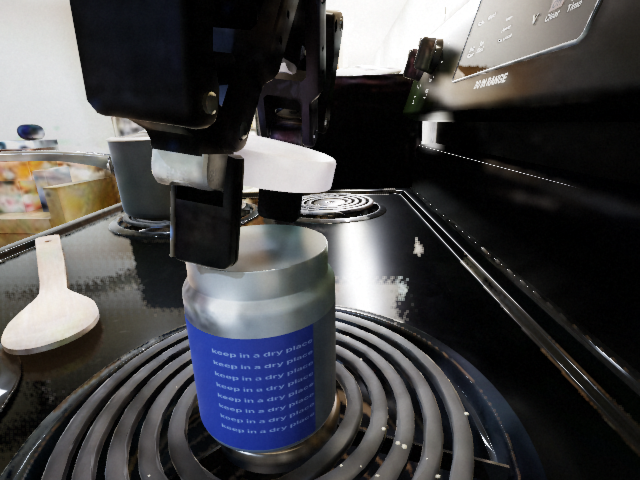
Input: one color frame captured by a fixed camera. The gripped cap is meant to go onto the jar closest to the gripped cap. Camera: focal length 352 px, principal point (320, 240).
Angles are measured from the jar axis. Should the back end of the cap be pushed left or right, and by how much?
Left, 14°

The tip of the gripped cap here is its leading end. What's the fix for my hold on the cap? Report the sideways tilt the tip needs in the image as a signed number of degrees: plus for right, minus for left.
14°

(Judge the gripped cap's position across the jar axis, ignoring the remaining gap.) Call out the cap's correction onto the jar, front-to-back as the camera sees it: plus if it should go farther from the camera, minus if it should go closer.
-6.7 mm
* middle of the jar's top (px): (258, 243)
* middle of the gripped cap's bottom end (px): (252, 170)
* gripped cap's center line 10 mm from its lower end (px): (256, 145)
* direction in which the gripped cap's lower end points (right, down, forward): [-0.21, 0.93, 0.31]
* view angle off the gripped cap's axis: 81°

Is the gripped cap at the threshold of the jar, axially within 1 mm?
no
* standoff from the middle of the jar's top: 0.0291 m
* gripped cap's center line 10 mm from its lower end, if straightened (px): (250, 145)
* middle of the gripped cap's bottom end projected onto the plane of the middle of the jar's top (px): (258, 238)
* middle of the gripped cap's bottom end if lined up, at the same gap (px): (251, 172)
